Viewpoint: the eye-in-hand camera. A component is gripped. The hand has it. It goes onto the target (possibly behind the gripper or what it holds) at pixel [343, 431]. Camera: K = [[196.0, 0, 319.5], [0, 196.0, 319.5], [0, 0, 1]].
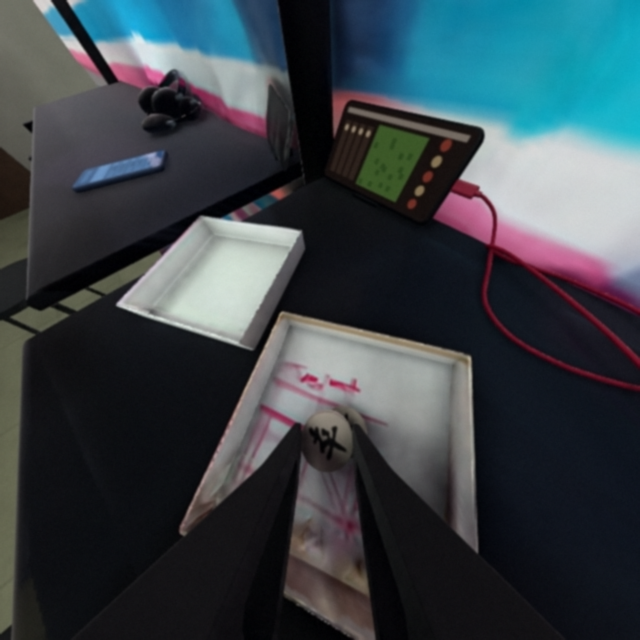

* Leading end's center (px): x=327, y=435
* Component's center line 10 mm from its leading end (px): x=326, y=441
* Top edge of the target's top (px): x=342, y=405
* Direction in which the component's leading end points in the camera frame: [0.04, 0.30, 0.95]

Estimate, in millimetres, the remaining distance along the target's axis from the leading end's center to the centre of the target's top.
Can't tell exactly when looking along the axis: probably 0 to 11 mm. A side view would help.
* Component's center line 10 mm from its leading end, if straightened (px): x=325, y=436
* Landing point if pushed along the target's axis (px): x=327, y=435

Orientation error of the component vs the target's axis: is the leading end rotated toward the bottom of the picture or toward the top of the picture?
Up

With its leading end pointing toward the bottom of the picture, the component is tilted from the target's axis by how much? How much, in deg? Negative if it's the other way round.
-11

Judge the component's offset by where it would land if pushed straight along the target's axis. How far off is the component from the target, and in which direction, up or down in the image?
2 mm down

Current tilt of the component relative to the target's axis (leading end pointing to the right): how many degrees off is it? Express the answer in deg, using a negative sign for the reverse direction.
-4
